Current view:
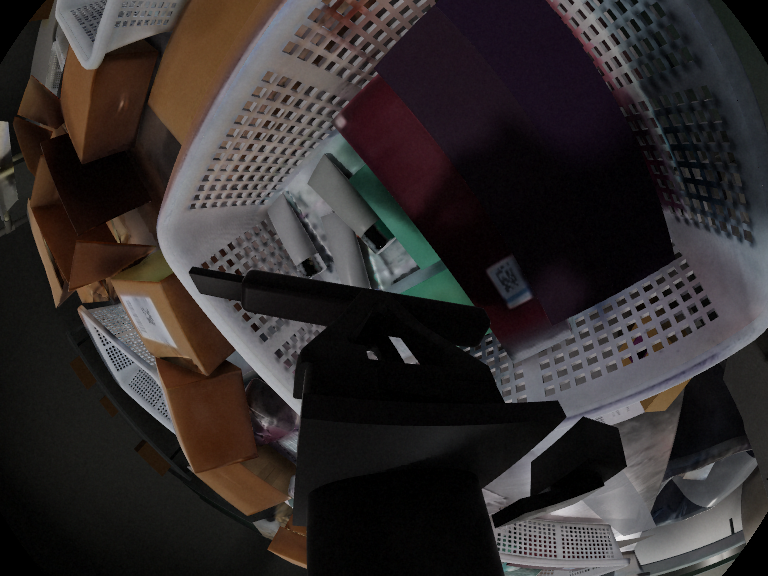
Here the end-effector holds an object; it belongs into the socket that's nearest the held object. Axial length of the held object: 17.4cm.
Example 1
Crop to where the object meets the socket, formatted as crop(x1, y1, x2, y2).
crop(280, 130, 700, 550)
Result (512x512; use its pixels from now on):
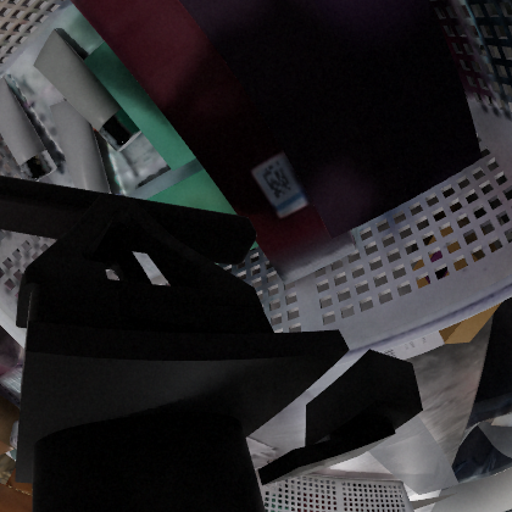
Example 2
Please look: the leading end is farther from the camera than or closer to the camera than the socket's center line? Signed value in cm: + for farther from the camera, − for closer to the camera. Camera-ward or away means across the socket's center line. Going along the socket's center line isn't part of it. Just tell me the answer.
-1.19
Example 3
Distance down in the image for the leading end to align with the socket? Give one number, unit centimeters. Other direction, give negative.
-0.01
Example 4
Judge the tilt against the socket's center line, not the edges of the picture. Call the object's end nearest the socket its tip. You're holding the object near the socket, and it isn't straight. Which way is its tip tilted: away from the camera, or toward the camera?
away
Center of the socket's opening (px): (438, 266)
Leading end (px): (247, 242)
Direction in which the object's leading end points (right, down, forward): [0.96, 0.17, 0.23]
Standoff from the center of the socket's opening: 15.41 cm
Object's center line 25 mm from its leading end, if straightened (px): (200, 235)
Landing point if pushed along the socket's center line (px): (449, 267)
